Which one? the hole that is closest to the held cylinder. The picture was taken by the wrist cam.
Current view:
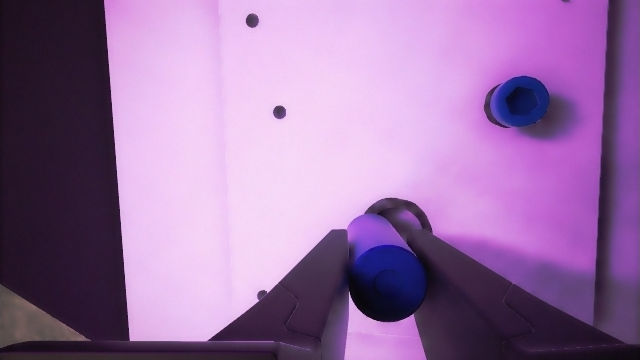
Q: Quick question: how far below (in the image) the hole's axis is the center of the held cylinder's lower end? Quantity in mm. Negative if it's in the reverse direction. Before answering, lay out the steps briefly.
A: Leading end at (369, 238), hole at (395, 234)
Gap along the axis ≈ 1.7 mm
Pushed straight in, it lands at (370, 237)
Its miss has a component of 4.3 px toward the bottom of the picture
Scale that way ≈ 3.15 px/mm
Offset = 4.3 / 3.15 = 1.4 mm
Answer: 1.4

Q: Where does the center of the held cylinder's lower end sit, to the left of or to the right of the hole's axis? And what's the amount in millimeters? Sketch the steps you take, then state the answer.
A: Leading end at (369, 238), hole at (395, 234)
Gap along the axis ≈ 1.7 mm
Pushed straight in, it lands at (370, 237)
Its miss has a component of 24.6 px left
Scale that way ≈ 3.25 px/mm
Offset = 24.6 / 3.25 = 7.6 mm
Answer: 7.6 mm left

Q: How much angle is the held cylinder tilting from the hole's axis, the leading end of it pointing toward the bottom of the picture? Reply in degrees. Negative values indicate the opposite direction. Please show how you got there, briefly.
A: Leading end at (369, 238)
30 mm back along its center line: (379, 261)
If it were straight, that would be at (356, 268)
The difference has a component of 7.9 px toward the top of the picture
At about 4.03 px/mm, that's 7.9 / 4.03 = 2.0 mm
Its rear end leans asin(2.0 / 30) = 4° that way, so its leading end points toward the bottom of the picture
Answer: 4

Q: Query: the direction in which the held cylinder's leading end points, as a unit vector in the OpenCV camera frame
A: [0.04, -0.05, 1.00]
